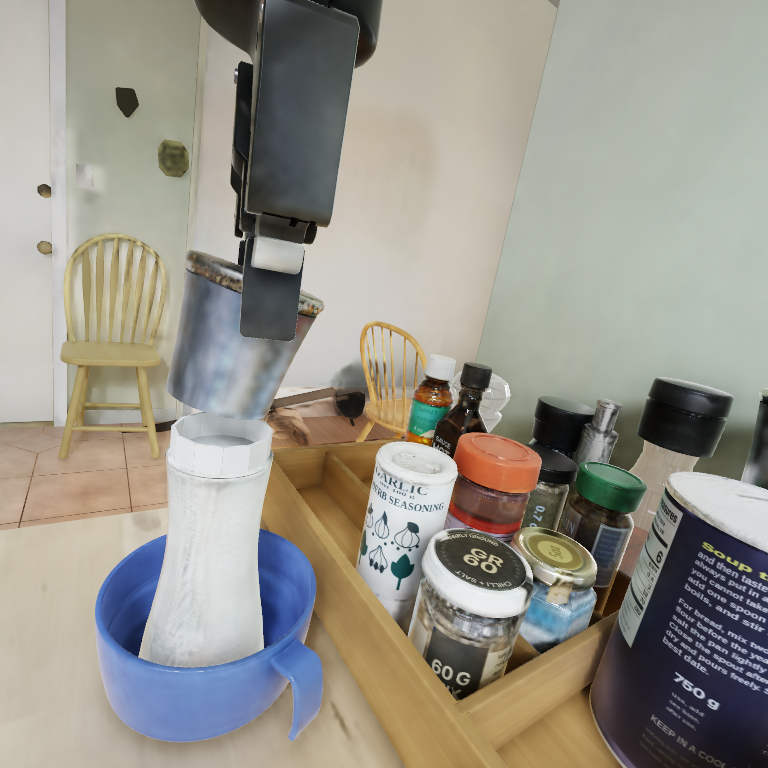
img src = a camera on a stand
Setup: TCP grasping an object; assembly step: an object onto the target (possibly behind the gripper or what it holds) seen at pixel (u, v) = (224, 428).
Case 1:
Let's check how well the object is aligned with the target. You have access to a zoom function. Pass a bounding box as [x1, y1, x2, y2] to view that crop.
[140, 340, 330, 530]
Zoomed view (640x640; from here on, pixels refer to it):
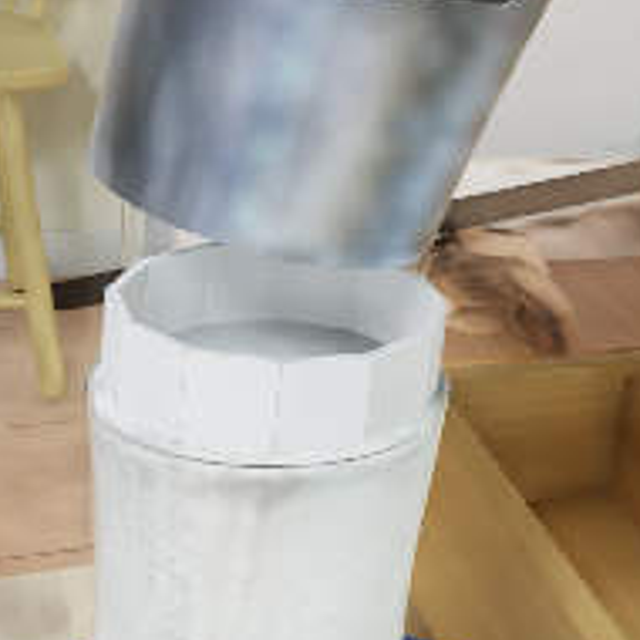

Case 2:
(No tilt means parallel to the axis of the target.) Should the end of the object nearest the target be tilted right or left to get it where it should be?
right

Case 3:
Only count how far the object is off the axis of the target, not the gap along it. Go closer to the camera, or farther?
Closer.

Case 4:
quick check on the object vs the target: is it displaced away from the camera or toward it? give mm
away from the camera, 14.7 mm

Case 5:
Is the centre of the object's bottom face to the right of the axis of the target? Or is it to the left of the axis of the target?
Left

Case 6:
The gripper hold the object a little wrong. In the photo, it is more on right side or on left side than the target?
Left side
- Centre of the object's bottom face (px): (265, 199)
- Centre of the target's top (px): (284, 296)
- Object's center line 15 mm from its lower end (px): (298, 103)
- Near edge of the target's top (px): (279, 364)
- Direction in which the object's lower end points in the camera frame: [-0.37, 0.92, 0.15]
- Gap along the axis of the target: 0.0089 m
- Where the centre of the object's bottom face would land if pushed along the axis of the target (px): (260, 256)
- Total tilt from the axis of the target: 12°
